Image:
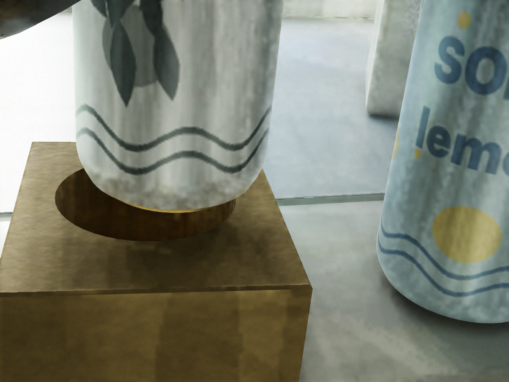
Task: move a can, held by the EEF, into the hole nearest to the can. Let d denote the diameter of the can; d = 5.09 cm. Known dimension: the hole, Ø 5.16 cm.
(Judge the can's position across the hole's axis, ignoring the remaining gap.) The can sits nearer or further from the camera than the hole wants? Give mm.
Nearer, 6.9 mm.
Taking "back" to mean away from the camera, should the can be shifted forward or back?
back
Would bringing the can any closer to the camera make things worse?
Yes
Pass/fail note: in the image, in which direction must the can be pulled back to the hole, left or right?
Left
